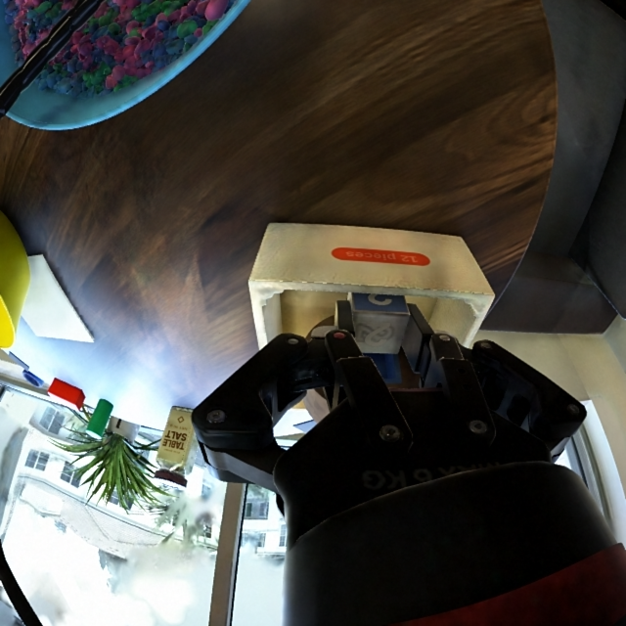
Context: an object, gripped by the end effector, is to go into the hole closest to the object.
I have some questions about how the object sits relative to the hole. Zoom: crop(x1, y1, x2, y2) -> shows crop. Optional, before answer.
crop(280, 280, 420, 420)
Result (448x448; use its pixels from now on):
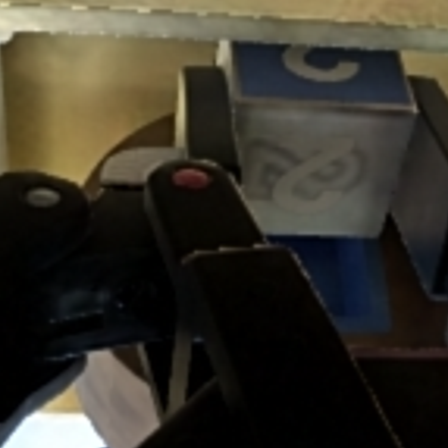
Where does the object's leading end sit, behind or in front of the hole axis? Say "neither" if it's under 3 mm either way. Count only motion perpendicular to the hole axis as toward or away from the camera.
Behind
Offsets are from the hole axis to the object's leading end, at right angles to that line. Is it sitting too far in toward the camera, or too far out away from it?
Too far out away from it
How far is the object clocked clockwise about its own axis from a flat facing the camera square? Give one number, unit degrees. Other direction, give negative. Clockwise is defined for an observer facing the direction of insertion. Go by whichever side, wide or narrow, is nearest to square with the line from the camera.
-14
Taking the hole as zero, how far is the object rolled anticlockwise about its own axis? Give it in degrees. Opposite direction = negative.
0
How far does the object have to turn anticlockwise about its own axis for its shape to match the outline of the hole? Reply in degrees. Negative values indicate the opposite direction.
0
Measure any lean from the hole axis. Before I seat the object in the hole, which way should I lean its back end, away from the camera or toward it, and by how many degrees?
Toward the camera, by 5 degrees.
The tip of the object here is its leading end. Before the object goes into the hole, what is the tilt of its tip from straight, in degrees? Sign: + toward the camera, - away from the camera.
+5°
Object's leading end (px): (290, 179)
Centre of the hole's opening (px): (275, 241)
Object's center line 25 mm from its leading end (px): (312, 71)
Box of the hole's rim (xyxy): [184, 171, 373, 318]
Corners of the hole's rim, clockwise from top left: (184, 171), (353, 178), (373, 318), (184, 313)
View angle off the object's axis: 47°
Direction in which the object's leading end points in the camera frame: [-0.03, 0.77, 0.64]
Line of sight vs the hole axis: 39°
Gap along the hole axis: 3 mm
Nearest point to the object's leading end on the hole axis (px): (277, 232)
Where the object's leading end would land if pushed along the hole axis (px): (288, 188)
